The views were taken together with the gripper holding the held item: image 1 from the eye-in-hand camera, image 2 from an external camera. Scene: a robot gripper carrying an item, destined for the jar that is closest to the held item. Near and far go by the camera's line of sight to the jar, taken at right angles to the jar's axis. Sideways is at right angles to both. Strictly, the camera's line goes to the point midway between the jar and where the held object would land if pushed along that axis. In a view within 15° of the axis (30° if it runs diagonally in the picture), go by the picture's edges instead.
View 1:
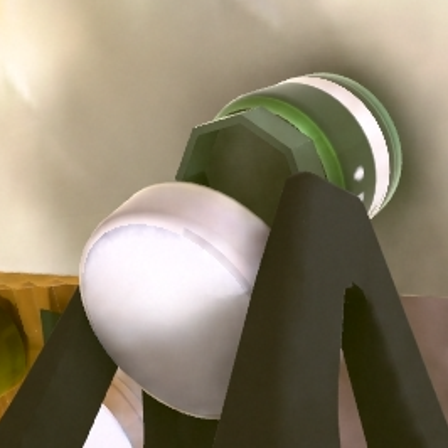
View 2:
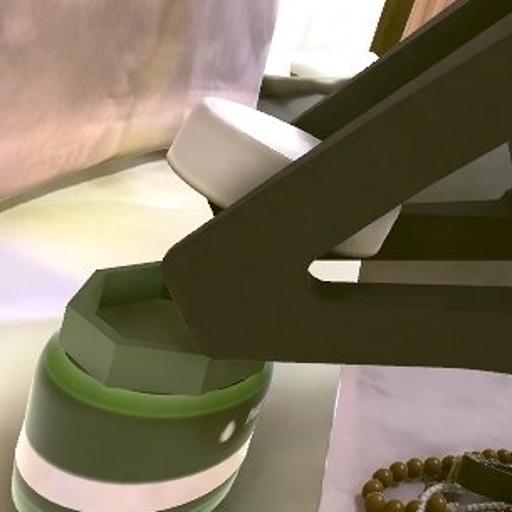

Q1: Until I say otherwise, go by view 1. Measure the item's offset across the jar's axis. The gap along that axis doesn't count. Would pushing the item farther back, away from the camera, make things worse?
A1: No
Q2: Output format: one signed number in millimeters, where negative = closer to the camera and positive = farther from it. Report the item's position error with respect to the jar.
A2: -1.5
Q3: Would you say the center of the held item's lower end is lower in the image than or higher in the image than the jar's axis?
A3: Lower
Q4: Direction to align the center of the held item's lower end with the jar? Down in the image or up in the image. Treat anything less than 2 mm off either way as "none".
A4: Up
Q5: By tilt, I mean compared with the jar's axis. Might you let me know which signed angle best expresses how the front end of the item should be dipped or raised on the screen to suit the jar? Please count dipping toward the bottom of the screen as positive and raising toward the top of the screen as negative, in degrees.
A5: +10°
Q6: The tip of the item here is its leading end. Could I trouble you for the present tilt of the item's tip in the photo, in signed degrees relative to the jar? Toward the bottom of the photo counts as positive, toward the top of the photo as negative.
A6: -10°
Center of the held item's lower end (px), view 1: [207, 283]
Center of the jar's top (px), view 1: [240, 195]
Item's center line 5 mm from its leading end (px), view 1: [187, 302]
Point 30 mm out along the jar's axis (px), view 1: [105, 261]
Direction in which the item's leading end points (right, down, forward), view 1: [0.51, -0.34, 0.79]
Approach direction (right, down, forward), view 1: [0.60, -0.19, 0.77]
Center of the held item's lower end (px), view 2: [281, 203]
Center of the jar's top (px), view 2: [186, 302]
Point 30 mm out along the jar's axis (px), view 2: [241, 107]
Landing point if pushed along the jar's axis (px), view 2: [251, 301]
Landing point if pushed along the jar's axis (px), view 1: [273, 243]
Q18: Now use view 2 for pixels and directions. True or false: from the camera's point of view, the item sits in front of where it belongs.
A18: False
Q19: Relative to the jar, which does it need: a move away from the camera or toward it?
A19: toward
